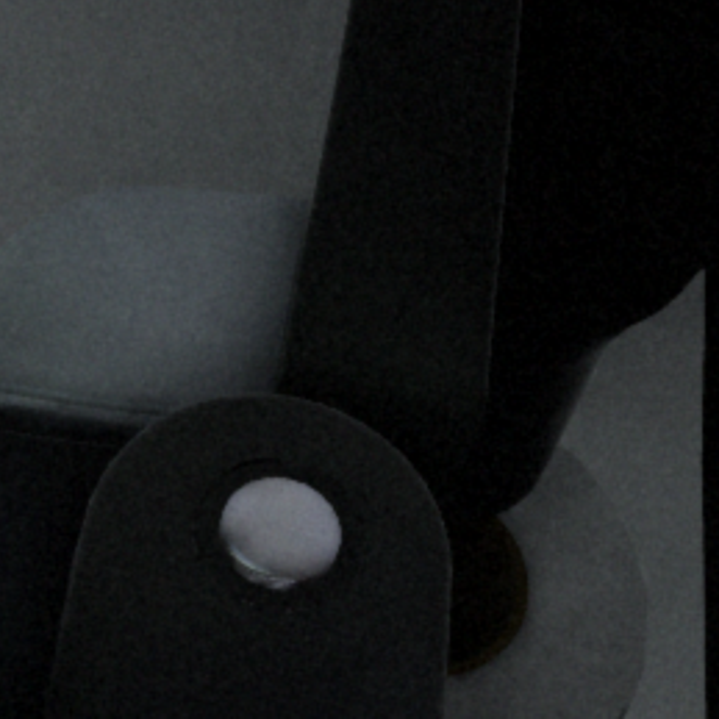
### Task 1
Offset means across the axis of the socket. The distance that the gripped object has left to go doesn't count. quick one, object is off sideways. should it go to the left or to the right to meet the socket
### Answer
to the right

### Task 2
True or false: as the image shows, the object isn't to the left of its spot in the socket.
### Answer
False

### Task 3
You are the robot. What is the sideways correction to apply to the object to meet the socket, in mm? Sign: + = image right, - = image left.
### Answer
+1.1 mm

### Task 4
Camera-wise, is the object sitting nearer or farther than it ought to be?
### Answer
farther

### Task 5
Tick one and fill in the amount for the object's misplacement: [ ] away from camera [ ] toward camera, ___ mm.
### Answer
Away from camera, 2.3 mm

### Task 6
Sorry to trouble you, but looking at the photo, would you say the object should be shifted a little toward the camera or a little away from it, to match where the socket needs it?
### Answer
toward

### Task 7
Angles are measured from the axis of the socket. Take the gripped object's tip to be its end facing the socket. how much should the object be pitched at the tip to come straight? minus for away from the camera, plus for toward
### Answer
+7°
